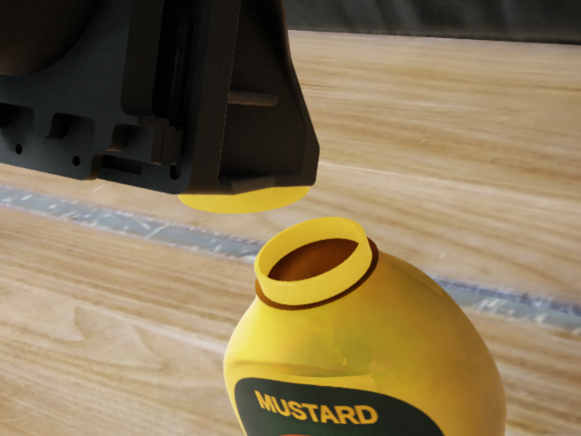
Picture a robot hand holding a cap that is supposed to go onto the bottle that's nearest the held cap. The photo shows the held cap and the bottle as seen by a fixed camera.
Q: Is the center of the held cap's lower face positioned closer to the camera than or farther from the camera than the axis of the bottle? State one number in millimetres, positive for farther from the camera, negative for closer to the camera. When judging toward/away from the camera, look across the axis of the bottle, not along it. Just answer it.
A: 9

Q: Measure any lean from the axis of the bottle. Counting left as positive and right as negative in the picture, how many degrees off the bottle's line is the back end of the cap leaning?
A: -16°

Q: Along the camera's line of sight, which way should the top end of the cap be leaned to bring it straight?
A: Toward the camera

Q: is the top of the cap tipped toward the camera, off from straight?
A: no

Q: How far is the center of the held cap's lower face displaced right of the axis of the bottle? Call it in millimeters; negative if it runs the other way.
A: -12

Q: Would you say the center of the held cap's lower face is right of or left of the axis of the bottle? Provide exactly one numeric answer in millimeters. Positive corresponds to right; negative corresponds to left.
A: -12
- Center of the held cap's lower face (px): [244, 189]
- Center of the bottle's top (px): [308, 249]
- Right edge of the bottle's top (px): [364, 228]
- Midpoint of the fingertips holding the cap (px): [257, 153]
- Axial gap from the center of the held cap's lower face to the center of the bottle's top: 22 mm
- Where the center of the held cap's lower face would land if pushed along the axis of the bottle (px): [267, 249]
